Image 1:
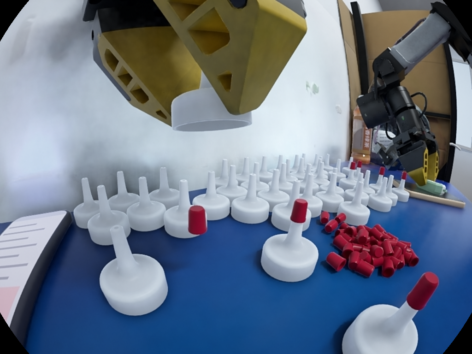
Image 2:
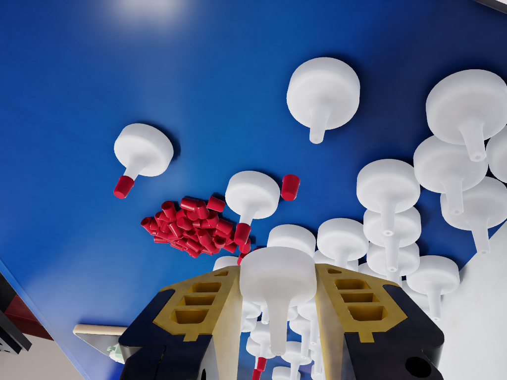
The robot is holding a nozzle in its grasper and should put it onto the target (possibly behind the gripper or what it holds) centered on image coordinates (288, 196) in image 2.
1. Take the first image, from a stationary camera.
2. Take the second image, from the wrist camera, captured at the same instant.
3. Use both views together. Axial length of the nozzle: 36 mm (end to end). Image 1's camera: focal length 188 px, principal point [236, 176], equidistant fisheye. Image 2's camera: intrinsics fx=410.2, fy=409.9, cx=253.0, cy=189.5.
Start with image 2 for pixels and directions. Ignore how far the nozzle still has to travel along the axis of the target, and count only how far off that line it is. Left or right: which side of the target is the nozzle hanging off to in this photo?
right
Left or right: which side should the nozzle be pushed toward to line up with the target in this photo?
left
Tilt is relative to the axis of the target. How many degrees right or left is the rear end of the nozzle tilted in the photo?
9.8° right.
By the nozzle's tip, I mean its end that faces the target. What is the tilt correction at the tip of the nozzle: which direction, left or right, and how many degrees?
Right, 9.8°
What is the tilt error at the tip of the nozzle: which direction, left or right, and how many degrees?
Left, 9.8°
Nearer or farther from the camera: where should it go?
nearer
